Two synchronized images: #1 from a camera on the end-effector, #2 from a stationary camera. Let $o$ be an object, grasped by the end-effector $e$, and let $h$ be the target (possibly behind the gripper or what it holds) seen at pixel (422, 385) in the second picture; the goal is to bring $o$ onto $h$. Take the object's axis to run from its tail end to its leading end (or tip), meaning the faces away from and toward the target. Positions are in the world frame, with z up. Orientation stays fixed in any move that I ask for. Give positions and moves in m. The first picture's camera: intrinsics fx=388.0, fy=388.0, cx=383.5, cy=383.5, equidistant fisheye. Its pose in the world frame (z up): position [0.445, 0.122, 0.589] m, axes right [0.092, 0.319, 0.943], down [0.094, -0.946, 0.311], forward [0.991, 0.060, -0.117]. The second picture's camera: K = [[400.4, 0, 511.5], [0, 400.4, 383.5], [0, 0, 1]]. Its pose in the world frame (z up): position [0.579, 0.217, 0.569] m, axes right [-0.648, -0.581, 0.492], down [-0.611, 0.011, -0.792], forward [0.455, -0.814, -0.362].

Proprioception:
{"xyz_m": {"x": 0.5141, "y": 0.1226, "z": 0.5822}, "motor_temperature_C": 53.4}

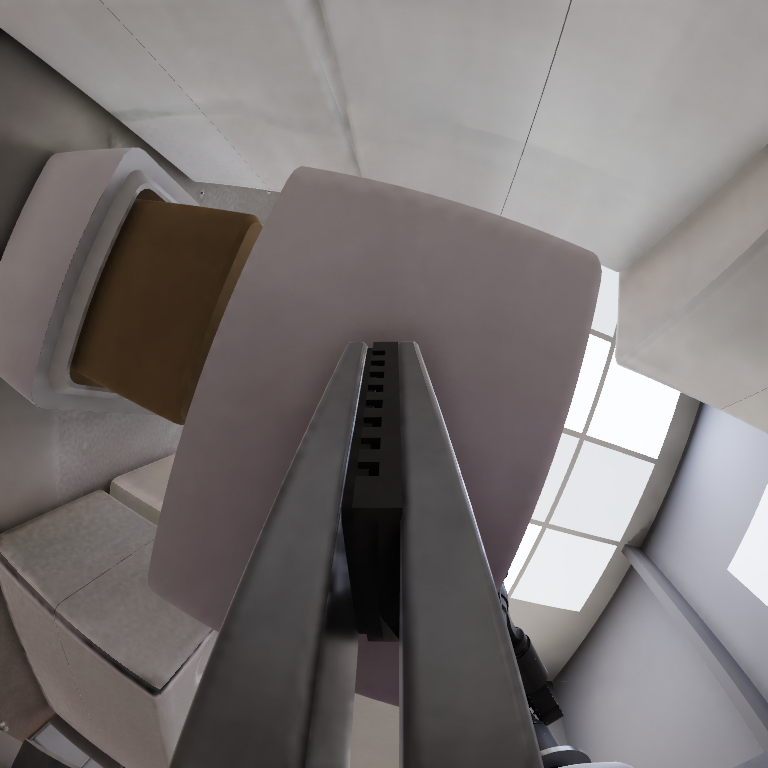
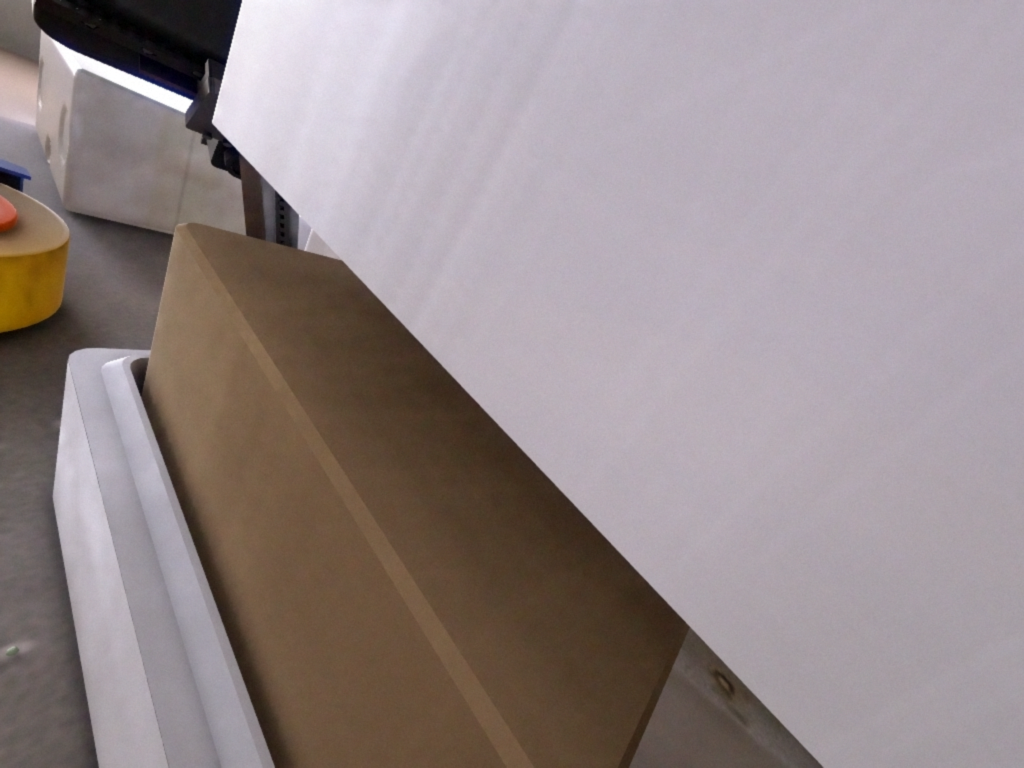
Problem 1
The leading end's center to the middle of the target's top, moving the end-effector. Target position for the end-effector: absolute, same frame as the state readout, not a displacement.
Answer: {"x": 0.5367, "y": 0.1418, "z": 0.5505}

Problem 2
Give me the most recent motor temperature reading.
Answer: 53.4 C
